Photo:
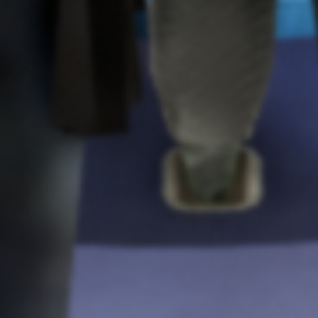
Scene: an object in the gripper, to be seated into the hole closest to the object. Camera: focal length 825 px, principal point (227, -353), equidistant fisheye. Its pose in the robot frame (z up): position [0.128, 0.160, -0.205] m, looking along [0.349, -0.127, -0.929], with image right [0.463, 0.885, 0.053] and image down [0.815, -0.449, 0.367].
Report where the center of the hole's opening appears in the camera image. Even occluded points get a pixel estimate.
(212, 177)
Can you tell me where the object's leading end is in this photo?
(209, 201)
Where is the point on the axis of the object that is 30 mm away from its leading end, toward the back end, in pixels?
(211, 49)
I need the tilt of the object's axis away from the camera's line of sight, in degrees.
37°
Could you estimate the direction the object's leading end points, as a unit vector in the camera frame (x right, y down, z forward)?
[-0.02, 0.97, 0.25]
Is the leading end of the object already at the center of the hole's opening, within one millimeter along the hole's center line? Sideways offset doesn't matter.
yes
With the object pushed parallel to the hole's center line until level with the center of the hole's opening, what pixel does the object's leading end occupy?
(210, 203)
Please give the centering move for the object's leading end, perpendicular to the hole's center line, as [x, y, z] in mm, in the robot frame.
[0.2, 0.4, -4.5]
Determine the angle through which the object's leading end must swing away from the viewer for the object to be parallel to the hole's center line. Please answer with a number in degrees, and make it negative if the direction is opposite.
7
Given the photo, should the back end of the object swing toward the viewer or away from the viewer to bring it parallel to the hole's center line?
toward
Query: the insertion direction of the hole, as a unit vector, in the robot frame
[0.88, -0.48, 0.00]
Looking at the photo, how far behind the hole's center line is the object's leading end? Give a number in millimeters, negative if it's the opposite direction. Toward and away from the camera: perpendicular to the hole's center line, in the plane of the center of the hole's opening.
-4.5
